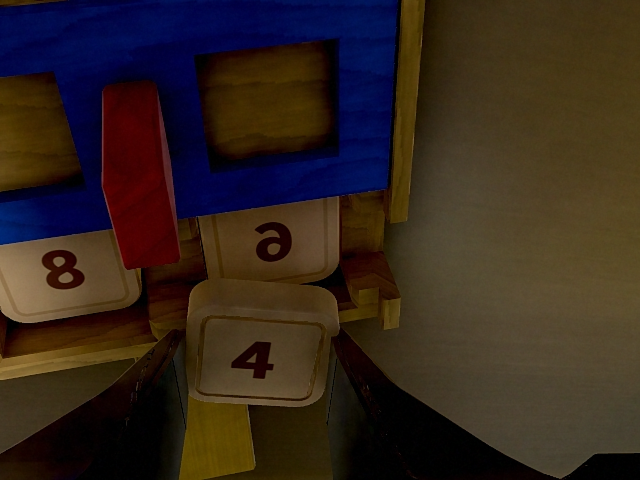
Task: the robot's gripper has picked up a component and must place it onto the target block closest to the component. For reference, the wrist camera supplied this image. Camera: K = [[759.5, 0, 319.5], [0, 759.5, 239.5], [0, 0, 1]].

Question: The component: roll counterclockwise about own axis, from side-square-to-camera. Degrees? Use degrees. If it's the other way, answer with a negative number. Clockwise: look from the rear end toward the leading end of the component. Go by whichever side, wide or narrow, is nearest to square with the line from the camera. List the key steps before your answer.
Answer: Across its leading end, its midline runs from (187, 326) to (329, 336)
Square to the camera, that would run from (187, 331) to (330, 331)
So it's rolled about 6° clockwise
=> -6
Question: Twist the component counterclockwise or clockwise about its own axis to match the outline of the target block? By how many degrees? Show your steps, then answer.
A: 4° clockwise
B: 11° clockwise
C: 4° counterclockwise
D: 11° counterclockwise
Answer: Across its leading end, its midline runs from (187, 326) to (329, 336)
Matched to the target block, that would run from (188, 335) to (330, 327)
So it's rolled about 11° clockwise
=> D
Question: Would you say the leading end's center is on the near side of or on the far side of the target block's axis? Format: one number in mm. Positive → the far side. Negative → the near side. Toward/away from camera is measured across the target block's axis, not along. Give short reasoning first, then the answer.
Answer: Leading end at (259, 331), target block at (272, 241)
Gap along the axis ≈ 14.6 mm
Pushed straight on, it lands at (249, 279)
Its miss has a component of 32.0 px to the far side
Scale that way ≈ 3.46 px/mm
Offset = 32.0 / 3.46 = 9.2 mm
=> +9.2
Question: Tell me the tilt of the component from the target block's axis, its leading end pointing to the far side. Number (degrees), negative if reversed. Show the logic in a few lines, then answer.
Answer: Leading end at (259, 331)
10 mm back along its center line: (258, 370)
If it were straight, that would be at (267, 371)
The difference has a component of 1.6 px to the near side
At about 3.31 px/mm, that's 1.6 / 3.31 = 0.5 mm
Its rear end leans asin(0.5 / 10) = 3° that way, so its leading end points to the far side
=> +3
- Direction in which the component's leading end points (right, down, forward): [-0.05, -0.65, 0.76]
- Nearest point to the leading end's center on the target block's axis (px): (284, 292)
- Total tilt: 9°
